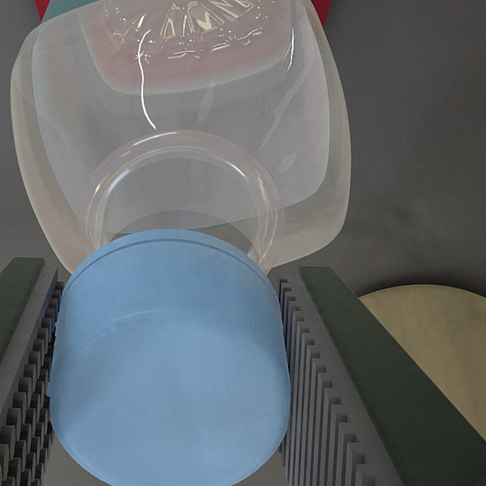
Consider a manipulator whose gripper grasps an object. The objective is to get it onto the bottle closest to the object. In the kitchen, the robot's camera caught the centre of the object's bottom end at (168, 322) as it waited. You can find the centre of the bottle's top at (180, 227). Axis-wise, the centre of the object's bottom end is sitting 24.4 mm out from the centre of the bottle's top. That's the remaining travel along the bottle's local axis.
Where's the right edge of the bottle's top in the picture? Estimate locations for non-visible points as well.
(286, 229)
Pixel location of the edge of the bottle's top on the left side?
(76, 225)
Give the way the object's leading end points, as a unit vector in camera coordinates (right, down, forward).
[0.07, -0.47, 0.88]
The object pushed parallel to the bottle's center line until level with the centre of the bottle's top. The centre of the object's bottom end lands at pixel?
(170, 236)
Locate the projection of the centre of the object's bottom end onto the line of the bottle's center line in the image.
(179, 313)
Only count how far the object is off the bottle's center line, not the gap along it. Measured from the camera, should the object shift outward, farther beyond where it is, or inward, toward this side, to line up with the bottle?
Inward
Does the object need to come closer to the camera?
Yes.
